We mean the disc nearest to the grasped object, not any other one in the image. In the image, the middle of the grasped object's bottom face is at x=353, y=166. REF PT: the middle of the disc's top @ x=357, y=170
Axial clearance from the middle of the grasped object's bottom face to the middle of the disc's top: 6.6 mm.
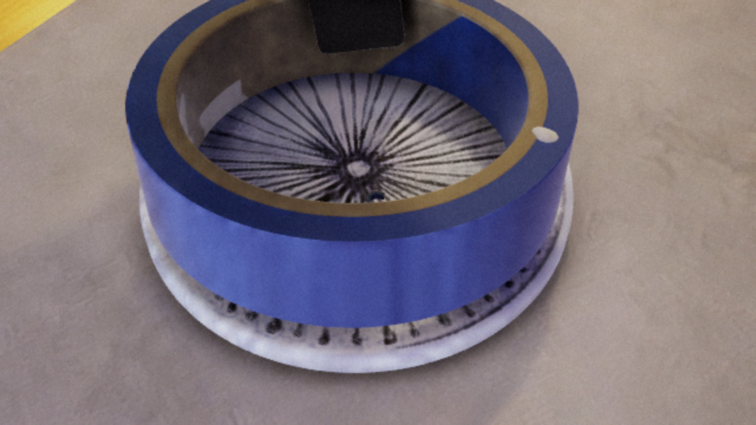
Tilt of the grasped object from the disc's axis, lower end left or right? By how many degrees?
1° left
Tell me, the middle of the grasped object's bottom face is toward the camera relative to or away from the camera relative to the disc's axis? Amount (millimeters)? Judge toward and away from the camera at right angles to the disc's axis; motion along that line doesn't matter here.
4.7 mm toward
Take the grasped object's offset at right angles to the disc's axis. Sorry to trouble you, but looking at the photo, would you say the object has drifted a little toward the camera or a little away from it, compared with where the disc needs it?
toward
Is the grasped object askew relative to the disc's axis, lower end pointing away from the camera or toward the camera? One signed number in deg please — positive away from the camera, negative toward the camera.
-6
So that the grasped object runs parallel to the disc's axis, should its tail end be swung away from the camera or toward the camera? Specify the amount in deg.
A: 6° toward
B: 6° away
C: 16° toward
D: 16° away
A
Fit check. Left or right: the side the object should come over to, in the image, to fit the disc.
Right
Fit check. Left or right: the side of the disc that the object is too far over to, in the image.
Left
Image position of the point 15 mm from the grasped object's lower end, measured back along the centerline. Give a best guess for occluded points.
x=353, y=115
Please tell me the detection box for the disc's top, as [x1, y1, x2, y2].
[138, 33, 572, 356]
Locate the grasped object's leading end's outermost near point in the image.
x=356, y=328
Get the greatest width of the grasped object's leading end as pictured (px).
415
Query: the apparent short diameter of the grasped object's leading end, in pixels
276
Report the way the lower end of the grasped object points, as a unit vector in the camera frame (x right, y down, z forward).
[-0.01, 0.71, 0.70]
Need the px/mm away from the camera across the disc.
3.0
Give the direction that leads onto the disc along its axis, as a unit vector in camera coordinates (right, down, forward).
[-0.01, 0.64, 0.77]
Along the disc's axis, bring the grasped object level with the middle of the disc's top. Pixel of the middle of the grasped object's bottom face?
x=354, y=185
